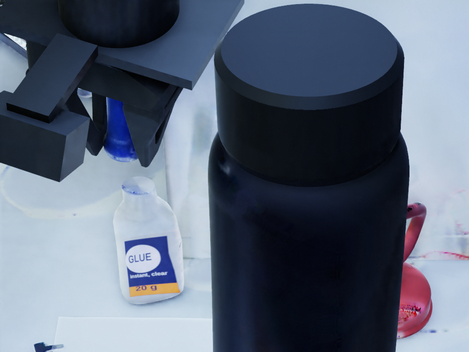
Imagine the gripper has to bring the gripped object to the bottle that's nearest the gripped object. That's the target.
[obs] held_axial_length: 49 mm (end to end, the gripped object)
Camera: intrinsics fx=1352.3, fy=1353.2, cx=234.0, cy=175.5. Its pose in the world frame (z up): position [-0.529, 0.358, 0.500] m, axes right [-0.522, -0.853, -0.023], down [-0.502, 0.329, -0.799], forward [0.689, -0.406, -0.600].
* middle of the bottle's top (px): (138, 185)
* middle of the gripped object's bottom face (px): (125, 147)
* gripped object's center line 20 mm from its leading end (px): (121, 121)
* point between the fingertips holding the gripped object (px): (124, 153)
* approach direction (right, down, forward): [0.02, 0.80, 0.60]
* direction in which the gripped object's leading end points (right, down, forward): [0.03, 0.67, 0.74]
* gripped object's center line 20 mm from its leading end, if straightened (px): (122, 116)
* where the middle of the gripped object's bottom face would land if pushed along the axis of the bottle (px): (127, 178)
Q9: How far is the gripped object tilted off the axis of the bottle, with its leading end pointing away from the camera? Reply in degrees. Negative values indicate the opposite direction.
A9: +11
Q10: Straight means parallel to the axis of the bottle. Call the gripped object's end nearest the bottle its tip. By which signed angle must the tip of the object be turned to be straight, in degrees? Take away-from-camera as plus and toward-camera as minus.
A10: -11°
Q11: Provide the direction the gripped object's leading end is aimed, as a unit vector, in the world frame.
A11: [0.15, -0.11, -0.98]
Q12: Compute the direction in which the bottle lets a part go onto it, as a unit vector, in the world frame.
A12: [0.00, 0.00, -1.00]
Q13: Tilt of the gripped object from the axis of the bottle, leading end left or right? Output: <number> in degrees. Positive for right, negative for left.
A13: +2
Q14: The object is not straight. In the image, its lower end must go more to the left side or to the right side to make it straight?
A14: left
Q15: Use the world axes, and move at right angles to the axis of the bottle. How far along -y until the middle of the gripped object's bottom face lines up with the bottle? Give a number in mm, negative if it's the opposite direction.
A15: +1.6
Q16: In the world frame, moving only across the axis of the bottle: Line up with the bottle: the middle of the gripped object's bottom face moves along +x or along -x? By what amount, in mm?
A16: 9.0 mm -x
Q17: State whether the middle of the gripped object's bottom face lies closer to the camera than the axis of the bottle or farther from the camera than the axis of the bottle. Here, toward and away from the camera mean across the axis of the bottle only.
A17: farther
